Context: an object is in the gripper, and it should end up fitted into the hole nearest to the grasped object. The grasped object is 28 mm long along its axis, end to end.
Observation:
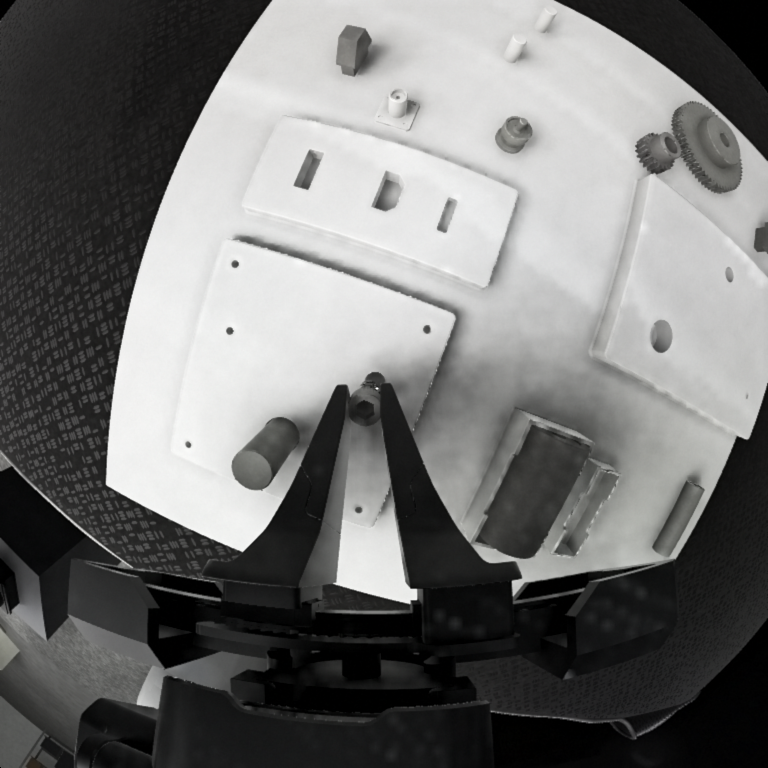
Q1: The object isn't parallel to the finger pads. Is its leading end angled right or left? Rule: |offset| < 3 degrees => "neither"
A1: neither
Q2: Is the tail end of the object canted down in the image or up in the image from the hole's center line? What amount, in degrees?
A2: down, 5 degrees
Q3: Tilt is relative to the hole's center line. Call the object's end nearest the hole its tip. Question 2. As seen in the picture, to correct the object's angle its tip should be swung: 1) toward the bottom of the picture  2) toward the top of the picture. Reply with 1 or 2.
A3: 1
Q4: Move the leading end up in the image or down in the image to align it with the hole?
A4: up
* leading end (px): x=369, y=388
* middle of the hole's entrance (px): x=375, y=382
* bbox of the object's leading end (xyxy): [359, 379, 378, 397]
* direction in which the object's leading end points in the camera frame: [0.02, -0.26, 0.97]
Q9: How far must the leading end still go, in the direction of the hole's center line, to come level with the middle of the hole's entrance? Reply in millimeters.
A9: Can't tell exactly from nearly end-on: about 0 to 11 mm. A side view would settle it.
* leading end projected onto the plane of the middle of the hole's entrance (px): x=369, y=388
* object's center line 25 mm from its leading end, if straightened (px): x=366, y=401
